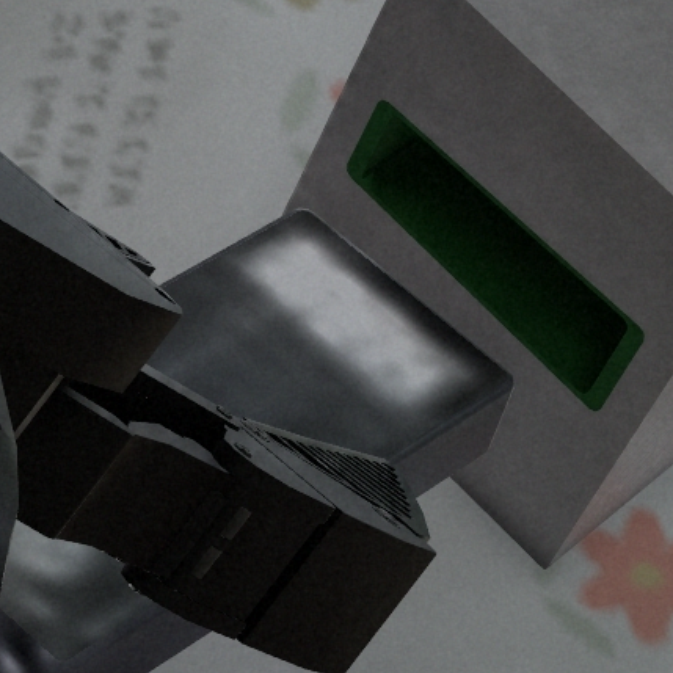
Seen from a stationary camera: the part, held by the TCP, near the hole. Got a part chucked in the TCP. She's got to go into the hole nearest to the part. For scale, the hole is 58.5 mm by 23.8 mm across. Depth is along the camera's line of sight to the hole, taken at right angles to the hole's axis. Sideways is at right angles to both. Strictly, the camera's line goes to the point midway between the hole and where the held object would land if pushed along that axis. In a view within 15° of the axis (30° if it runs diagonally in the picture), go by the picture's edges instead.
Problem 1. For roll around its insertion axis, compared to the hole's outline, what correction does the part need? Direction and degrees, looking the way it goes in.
Clockwise 8°
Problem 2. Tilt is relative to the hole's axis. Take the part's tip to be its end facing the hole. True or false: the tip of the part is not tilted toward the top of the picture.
True
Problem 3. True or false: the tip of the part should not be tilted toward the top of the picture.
False
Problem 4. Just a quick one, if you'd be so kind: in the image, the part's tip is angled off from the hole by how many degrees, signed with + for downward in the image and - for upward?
+4°
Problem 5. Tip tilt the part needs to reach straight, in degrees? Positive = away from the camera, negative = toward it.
-3°
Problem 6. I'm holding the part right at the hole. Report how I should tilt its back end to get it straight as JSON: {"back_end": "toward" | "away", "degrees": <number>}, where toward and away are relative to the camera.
{"back_end": "away", "degrees": 3}
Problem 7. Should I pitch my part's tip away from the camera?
No.
